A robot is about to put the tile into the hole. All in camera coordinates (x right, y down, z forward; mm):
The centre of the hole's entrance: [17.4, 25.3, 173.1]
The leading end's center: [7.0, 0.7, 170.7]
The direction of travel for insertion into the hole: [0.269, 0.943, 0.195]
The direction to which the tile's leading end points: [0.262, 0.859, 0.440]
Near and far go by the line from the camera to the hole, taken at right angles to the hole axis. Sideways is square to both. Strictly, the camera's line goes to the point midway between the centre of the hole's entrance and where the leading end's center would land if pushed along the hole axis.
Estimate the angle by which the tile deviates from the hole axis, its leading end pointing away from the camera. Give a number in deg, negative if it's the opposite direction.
15
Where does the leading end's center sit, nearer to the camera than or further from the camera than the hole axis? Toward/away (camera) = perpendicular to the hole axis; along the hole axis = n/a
Further
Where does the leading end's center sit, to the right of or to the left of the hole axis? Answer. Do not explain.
Left
